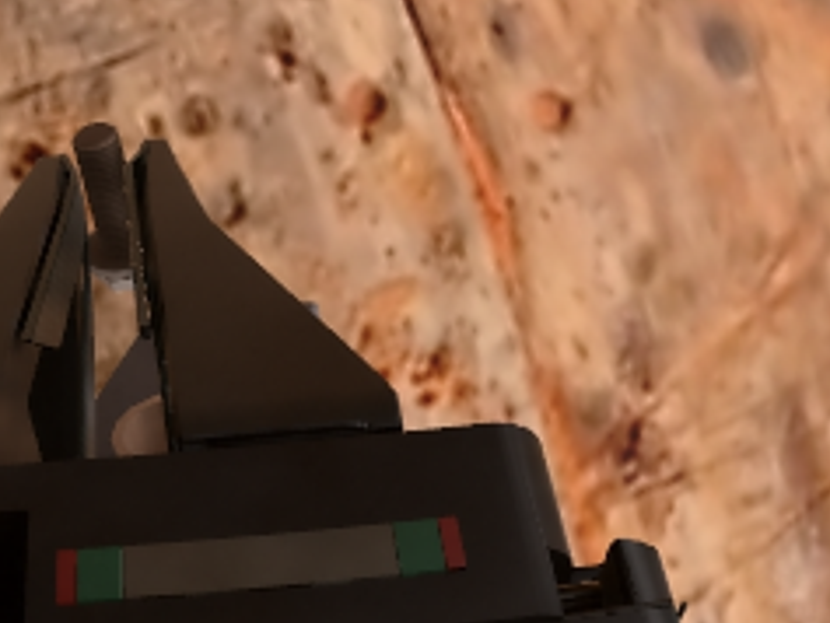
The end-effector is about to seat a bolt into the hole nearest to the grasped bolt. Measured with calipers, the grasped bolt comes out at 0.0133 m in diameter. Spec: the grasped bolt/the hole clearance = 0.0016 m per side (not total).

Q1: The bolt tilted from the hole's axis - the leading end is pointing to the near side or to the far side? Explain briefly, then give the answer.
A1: If it were straight, the bolt would be seen about 59° from end-on
It's seen about 52° from end-on
Its rear end leans 59 - 52 = 7° to the near side, so its leading end points to the far side
So: far side

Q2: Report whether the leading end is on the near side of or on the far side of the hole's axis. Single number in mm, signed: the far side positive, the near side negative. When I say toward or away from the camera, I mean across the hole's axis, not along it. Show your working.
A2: Leading end at (130, 273), hole at (170, 428)
Gap along the axis ≈ 31.0 mm
Pushed straight in, it lands at (169, 426)
Its miss has a component of 2.1 px to the far side
Scale that way ≈ 3.65 px/mm
Offset = 2.1 / 3.65 = 0.6 mm
So: 0.6

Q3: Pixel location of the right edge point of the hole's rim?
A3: (217, 416)

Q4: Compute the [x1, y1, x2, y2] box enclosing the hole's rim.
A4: [122, 398, 217, 461]

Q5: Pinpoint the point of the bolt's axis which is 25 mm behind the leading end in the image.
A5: (96, 141)

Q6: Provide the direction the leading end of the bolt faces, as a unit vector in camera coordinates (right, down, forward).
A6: [0.20, 0.76, 0.61]

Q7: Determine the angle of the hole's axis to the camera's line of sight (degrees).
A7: 52 degrees

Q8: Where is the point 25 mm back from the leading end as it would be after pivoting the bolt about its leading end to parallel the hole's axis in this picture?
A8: (94, 130)

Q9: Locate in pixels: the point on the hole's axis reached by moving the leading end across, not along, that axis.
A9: (131, 275)
